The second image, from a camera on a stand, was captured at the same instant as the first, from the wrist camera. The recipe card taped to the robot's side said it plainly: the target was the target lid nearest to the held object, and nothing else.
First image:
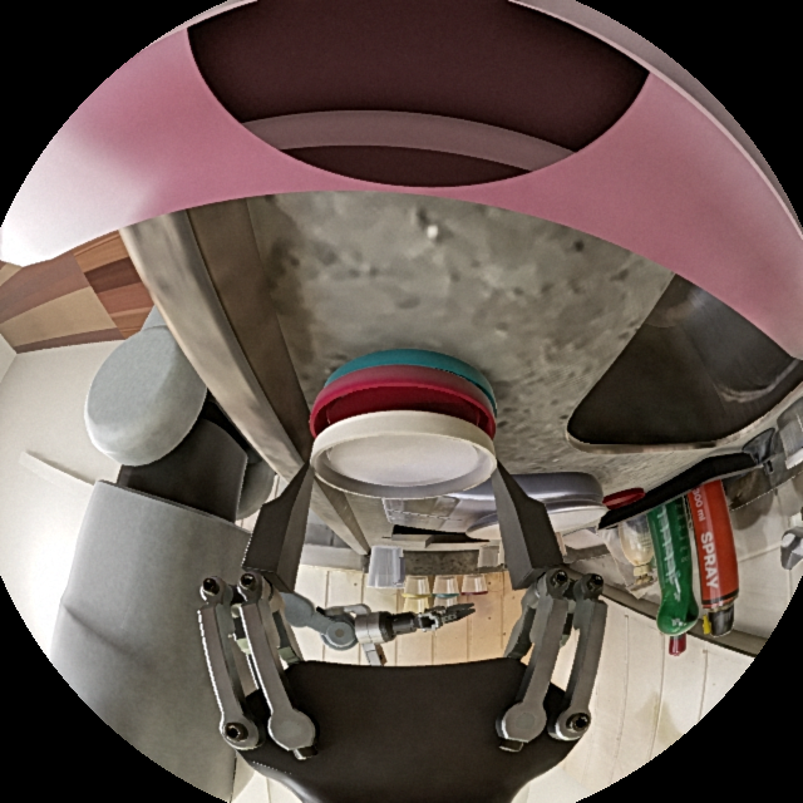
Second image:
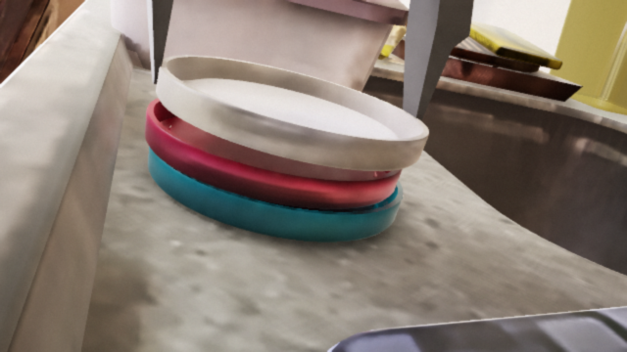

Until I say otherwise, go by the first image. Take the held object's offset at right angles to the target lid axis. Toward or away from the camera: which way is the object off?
Away from the camera
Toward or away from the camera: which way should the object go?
Toward the camera
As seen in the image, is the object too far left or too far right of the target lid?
Too far right
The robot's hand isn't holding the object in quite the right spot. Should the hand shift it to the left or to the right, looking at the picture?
It should shift it to the left.
